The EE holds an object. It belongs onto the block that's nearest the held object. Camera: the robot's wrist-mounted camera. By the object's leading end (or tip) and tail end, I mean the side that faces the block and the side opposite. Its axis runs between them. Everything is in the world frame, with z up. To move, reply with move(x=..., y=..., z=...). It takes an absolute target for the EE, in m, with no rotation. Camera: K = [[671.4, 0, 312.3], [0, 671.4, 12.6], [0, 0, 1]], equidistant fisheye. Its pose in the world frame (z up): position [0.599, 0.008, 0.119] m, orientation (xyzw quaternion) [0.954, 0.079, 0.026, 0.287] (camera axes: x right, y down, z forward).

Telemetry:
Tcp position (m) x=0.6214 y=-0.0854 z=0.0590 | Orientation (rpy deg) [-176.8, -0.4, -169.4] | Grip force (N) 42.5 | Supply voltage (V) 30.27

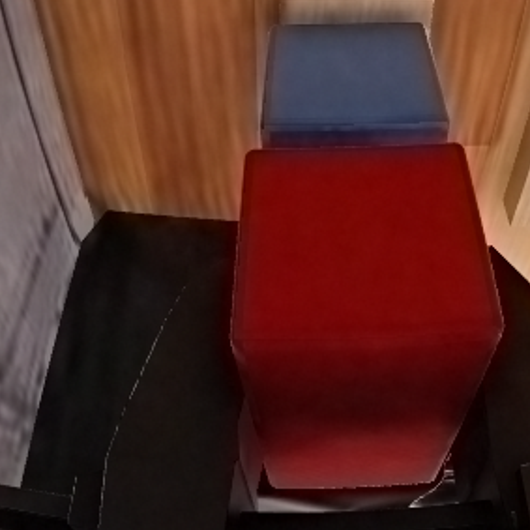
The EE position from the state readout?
x=0.6214 y=-0.0854 z=0.0590
